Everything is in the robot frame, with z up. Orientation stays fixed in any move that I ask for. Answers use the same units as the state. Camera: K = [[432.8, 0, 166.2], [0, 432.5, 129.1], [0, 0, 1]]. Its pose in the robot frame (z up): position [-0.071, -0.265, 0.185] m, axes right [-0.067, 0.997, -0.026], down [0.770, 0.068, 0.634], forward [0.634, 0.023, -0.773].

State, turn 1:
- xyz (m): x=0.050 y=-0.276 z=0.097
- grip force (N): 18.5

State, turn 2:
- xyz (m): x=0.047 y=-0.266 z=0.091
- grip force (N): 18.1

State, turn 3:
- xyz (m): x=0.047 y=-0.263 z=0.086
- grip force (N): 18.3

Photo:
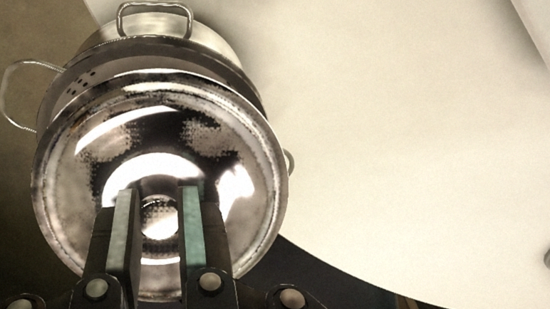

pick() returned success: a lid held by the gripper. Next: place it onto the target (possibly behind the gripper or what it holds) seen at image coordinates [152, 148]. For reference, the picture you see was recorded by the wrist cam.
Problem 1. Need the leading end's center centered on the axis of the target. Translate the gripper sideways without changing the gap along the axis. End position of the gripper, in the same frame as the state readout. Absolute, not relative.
x=0.049 y=-0.267 z=0.086
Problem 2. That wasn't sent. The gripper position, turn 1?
x=0.050 y=-0.276 z=0.097
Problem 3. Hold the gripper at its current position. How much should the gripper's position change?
x=0.000 y=0.000 z=0.000
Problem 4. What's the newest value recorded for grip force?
18.3 N
